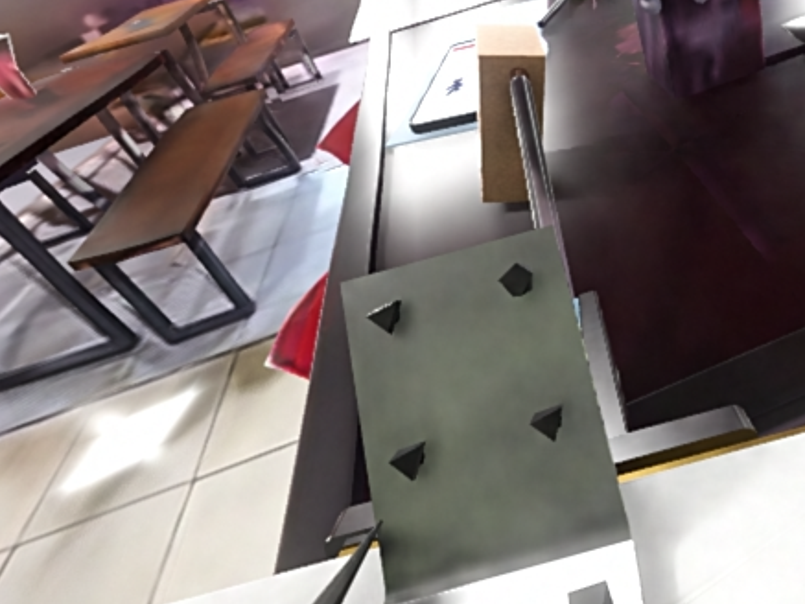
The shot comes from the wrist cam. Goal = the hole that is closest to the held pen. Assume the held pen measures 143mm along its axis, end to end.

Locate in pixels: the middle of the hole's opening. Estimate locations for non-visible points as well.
x=518, y=77

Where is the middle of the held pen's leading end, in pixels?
x=519, y=81

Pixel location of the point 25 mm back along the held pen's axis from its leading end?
x=527, y=124

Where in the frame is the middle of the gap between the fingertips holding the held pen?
x=565, y=328

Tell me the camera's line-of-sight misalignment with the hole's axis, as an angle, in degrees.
21

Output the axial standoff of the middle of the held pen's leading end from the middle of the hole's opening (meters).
0.0059

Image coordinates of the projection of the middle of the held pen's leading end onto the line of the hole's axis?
x=519, y=82

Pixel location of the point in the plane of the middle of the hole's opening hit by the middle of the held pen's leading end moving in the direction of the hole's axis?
x=518, y=76

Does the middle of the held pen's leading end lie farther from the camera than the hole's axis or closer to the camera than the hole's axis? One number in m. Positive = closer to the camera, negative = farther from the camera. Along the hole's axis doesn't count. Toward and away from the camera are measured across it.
0.0007

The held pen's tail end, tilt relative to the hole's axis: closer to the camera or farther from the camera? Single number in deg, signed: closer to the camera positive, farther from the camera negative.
-24

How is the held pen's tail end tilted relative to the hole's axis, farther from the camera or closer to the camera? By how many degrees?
24 deg farther
